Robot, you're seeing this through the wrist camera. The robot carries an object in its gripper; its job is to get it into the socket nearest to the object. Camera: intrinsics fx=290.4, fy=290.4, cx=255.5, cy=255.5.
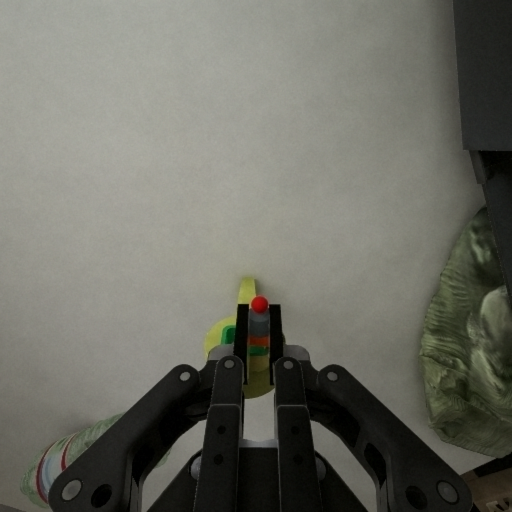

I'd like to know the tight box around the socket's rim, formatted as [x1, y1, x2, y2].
[223, 327, 265, 353]

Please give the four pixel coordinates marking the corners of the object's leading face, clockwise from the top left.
[246, 327], [275, 329], [274, 349], [243, 346]

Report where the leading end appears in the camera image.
[260, 337]

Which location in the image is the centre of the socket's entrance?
[245, 339]

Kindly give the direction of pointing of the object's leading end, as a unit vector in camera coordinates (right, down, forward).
[0.01, 0.86, 0.52]

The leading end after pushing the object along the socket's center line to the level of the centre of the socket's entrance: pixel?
[259, 340]

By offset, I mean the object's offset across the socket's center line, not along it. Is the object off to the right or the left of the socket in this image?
The right

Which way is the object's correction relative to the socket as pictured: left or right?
Left

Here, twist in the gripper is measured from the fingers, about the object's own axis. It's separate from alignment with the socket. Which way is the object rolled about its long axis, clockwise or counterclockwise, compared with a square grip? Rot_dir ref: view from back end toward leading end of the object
Clockwise

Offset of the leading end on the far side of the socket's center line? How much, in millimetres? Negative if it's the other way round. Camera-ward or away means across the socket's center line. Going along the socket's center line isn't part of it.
-0.7

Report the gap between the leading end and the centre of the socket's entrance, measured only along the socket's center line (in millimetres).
2.2

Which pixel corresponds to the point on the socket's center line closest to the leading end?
[245, 337]

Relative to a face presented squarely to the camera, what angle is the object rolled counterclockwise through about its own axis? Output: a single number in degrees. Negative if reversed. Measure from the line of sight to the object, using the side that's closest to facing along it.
-6.3
